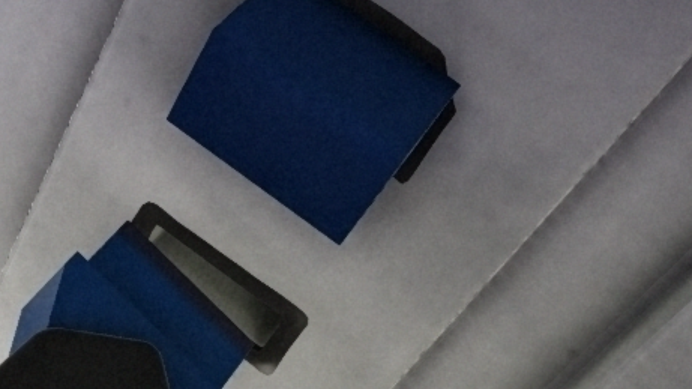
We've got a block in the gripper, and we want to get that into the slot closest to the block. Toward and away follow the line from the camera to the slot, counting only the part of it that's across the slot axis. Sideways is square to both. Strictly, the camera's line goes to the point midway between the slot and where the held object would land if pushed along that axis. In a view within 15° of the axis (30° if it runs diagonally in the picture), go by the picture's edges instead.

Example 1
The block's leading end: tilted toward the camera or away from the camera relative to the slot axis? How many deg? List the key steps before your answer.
If it were straight, the block would be seen about 46° from end-on
It's seen about 45° from end-on
Its rear end leans 46 - 45 = 1° toward the camera, so its leading end points away from the camera
So: away, 1 deg
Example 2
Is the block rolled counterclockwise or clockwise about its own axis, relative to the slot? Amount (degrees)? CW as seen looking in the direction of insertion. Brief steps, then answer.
Across its leading end, its midline runs from (112, 235) to (237, 358)
Matched to the slot, that would run from (105, 245) to (246, 349)
So it's rolled about 12° clockwise
So: clockwise, 12 deg
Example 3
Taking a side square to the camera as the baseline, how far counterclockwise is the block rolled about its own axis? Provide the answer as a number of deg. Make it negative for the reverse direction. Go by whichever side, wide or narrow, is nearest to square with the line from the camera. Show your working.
Across its leading end, its midline runs from (112, 235) to (237, 358)
Square to the camera, that would run from (108, 239) to (242, 354)
So it's rolled about 5° clockwise
So: -5
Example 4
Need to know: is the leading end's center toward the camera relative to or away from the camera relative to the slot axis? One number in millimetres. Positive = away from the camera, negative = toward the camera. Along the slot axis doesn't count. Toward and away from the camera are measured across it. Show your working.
Leading end at (175, 296), slot at (207, 288)
Gap along the axis ≈ 19.6 mm
Pushed straight in, it lands at (256, 203)
Its miss has a component of 96.3 px toward the camera
Scale that way ≈ 6.23 px/mm
Offset = 96.3 / 6.23 = 15.5 mm
So: -15.5
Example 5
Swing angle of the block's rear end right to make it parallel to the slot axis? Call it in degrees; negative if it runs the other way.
0
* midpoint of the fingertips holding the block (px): (68, 370)
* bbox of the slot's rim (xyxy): [133, 222, 285, 353]
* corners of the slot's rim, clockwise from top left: (155, 222), (285, 318), (259, 353), (133, 260)
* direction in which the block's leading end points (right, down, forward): [0.51, -0.55, 0.67]
